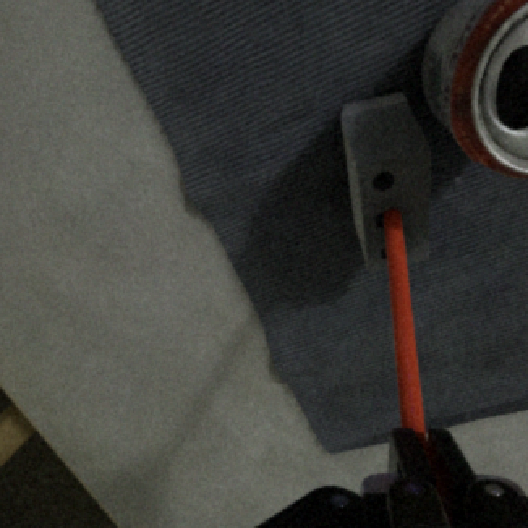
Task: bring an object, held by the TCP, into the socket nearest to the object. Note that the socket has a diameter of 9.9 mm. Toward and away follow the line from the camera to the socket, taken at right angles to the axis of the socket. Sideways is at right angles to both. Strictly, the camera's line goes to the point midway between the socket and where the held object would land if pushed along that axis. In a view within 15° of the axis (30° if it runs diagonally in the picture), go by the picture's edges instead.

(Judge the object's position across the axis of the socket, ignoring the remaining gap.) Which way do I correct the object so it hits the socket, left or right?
left
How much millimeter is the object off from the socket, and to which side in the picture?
4 mm to the right
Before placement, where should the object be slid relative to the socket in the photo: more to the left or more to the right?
It should be slid more to the left.
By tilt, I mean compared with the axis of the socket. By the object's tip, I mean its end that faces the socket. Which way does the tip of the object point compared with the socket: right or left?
Right
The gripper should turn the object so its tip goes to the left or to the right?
So the tip goes to the left.
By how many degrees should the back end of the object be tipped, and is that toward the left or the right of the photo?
9°, toward the right.
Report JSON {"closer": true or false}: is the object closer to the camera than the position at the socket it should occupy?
{"closer": true}
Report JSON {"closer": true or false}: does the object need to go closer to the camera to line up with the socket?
{"closer": false}
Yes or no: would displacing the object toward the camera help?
No
